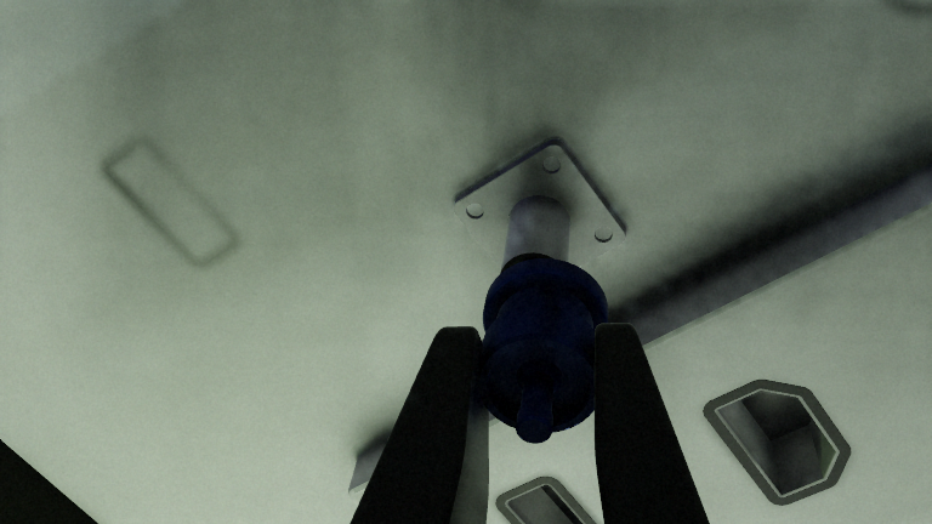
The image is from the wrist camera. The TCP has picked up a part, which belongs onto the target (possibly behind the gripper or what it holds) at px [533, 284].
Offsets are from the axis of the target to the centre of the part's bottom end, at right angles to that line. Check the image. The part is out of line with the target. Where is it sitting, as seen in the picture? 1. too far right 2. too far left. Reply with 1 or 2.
1

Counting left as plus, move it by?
1.8 mm

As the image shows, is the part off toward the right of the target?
Yes
